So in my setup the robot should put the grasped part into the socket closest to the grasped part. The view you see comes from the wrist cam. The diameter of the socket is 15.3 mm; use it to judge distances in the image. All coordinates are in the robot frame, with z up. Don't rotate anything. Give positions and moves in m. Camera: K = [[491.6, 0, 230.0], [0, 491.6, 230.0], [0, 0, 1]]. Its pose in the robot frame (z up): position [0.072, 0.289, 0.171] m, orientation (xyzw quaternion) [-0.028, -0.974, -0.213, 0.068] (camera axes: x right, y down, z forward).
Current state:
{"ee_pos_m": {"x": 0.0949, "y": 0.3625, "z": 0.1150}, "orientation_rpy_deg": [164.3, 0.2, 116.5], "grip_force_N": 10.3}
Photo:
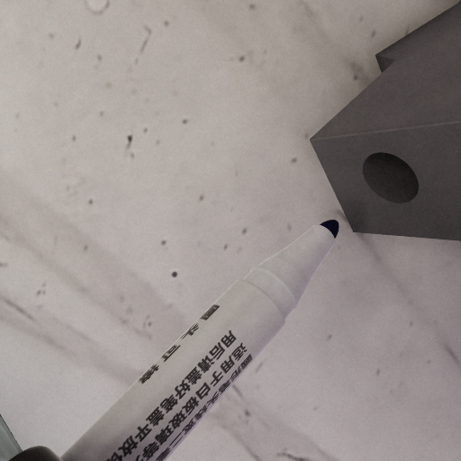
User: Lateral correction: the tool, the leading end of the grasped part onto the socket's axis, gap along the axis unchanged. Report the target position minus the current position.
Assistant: {"x": -0.0009, "y": 0.0050, "z": -0.0021}
